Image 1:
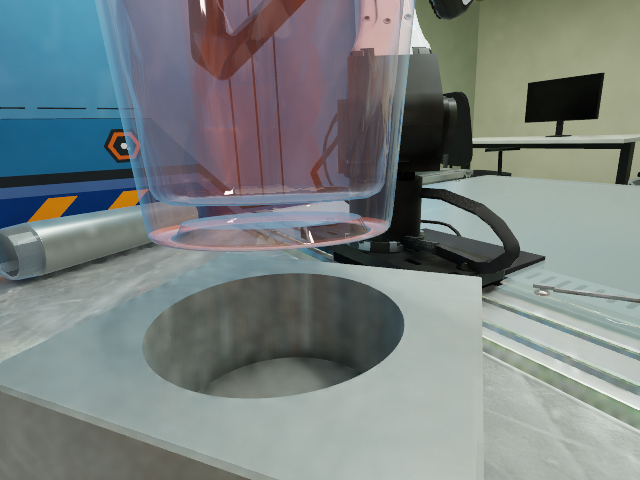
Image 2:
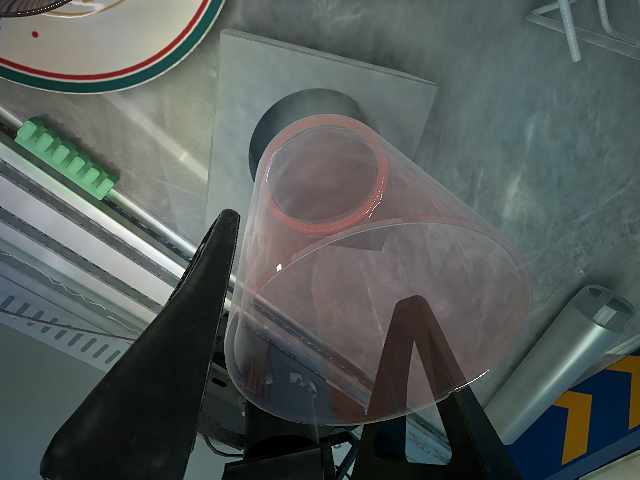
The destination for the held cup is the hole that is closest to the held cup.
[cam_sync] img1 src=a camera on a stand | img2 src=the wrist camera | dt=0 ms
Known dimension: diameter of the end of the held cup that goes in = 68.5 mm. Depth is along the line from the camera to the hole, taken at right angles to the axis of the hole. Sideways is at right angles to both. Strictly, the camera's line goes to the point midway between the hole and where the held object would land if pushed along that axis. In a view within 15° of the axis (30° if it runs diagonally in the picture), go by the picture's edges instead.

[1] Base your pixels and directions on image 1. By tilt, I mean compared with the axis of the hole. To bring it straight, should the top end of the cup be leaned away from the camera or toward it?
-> Lean it 6 degrees toward the camera.
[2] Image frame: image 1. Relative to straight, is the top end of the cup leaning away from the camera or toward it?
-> It leans 6 degrees away from the camera.
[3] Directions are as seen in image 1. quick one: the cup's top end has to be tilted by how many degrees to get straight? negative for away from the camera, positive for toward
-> +6°
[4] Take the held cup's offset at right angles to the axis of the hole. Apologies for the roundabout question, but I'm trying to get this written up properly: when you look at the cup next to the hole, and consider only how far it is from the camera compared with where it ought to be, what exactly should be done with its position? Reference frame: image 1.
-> Move it closer to the camera
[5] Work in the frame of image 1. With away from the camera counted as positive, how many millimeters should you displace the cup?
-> -0.9 mm
